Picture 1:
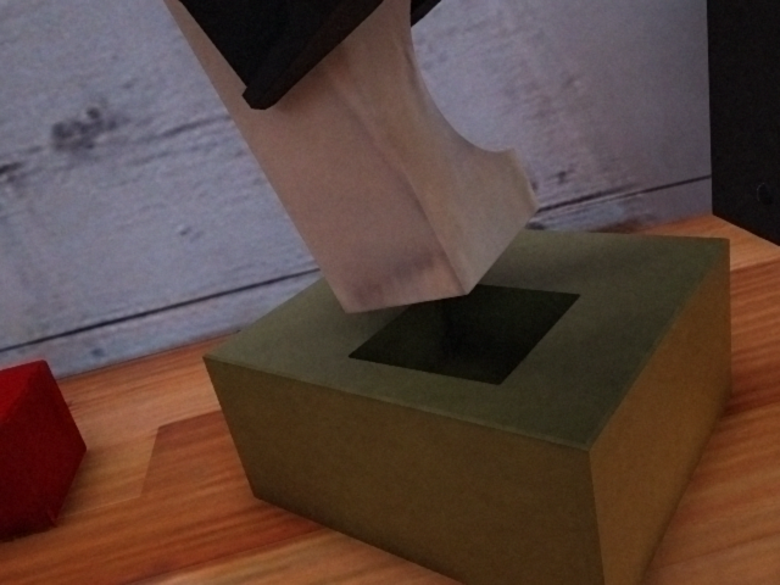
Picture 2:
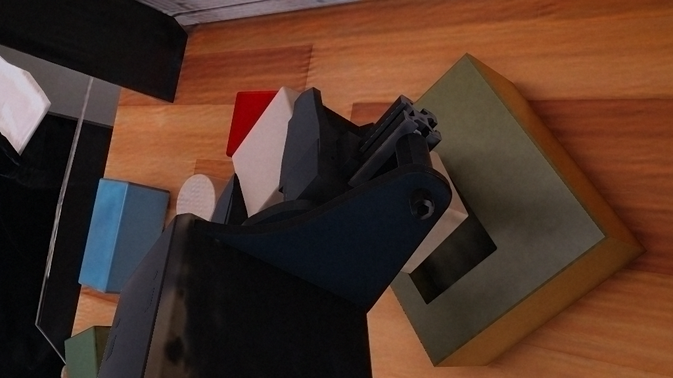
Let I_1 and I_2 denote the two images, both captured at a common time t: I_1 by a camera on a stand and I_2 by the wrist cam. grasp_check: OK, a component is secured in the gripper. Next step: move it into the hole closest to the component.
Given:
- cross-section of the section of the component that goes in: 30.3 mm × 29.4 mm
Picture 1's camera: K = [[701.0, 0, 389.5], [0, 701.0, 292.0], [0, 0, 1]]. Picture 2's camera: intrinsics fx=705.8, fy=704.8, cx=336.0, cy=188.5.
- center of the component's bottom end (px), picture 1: [443, 262]
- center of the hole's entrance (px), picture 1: [465, 325]
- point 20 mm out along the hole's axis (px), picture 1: [446, 224]
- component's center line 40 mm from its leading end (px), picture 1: [339, 64]
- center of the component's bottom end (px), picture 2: [424, 213]
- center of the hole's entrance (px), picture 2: [437, 240]
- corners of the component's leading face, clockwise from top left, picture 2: [438, 152], [470, 215], [409, 275], [384, 211]
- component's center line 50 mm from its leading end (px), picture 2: [300, 170]
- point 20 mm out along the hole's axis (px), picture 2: [404, 232]
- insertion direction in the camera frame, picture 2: [0.63, 0.18, 0.76]
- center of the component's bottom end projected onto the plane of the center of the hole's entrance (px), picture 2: [439, 217]
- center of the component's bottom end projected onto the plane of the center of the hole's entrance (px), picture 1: [453, 309]
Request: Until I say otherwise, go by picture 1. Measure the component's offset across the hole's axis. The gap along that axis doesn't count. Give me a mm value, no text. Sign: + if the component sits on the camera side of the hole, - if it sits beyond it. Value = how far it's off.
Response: -7.5
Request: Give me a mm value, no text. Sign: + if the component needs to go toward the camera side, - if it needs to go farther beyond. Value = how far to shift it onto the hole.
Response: 7.5
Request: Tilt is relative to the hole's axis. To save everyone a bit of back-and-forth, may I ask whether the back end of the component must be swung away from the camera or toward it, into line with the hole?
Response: Toward
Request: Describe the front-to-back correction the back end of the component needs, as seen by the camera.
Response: Leaning toward the camera
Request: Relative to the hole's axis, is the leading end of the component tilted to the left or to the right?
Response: right
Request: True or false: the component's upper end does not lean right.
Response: true
